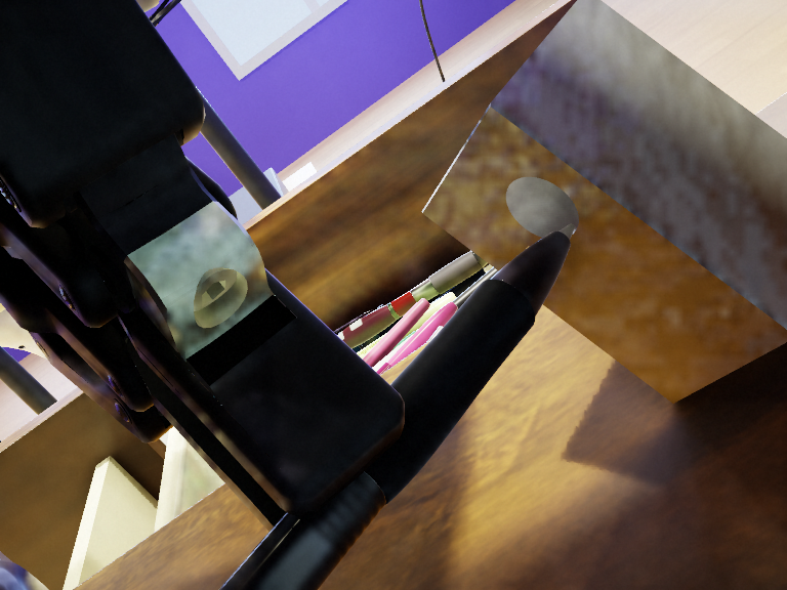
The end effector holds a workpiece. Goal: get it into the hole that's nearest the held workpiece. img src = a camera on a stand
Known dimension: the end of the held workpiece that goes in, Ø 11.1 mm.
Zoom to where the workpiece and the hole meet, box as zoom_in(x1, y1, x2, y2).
zoom_in(440, 140, 710, 410)
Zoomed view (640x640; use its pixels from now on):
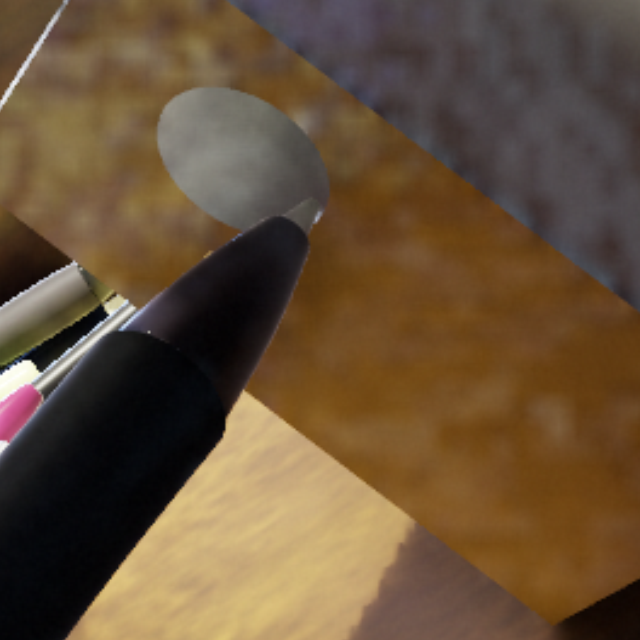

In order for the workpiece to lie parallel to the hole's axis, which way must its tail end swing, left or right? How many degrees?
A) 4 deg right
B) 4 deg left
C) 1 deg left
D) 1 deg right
A

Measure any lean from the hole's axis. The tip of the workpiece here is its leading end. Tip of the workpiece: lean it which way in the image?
Left

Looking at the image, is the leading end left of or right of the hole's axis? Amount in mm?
Right, 6.2 mm
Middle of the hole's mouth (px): (241,163)
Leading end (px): (314,202)
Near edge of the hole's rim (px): (277,108)
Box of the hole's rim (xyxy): [156, 87, 329, 235]
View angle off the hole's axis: 49 deg
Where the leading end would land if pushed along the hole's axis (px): (317,197)
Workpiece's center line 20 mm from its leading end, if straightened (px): (191,385)
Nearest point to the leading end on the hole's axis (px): (238,168)
